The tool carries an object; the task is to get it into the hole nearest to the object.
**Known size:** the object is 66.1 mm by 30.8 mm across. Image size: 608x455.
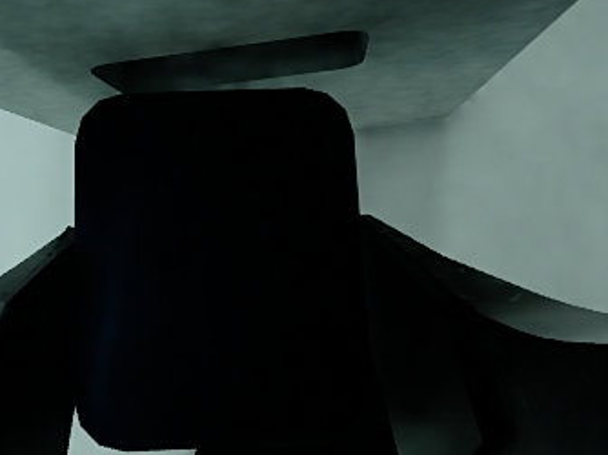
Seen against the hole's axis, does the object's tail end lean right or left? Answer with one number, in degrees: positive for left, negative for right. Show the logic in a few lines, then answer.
Leading end at (214, 100)
50 mm back along its center line: (220, 301)
If it were straight, that would be at (231, 300)
The difference has a component of 10.8 px left
At about 4.12 px/mm, that's 10.8 / 4.12 = 2.6 mm
Its tail end leans asin(2.6 / 50) = 3° that way, so its leading end points right
Answer: +3

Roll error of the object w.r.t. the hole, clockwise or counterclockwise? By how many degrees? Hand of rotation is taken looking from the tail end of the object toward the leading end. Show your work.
Across its leading end, its midline runs from (109, 103) to (317, 96)
Matched to the hole, that would run from (114, 107) to (319, 92)
So it's rolled about 10° clockwise
Answer: 10° clockwise
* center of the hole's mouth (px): (232, 66)
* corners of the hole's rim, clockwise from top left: (81, 67), (371, 27), (362, 66), (127, 96)
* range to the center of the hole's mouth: 14.8 cm
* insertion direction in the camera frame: [-0.09, -0.99, 0.15]
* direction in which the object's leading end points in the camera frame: [-0.04, -0.99, 0.16]
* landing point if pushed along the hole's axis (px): (211, 71)
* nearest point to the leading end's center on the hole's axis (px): (234, 96)
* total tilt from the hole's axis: 3°
